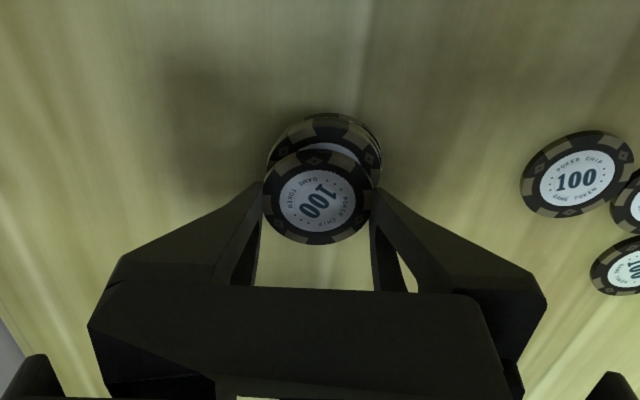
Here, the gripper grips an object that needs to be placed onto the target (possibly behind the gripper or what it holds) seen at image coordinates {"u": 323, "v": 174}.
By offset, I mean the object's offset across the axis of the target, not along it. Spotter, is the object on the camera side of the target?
No
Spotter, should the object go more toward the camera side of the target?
Yes
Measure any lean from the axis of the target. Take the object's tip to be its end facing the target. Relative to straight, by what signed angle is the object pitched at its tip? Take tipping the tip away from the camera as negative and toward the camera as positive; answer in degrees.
-5°
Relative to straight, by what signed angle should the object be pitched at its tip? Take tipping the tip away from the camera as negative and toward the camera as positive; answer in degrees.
+5°
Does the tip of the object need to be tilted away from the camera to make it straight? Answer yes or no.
no
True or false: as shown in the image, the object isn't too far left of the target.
False
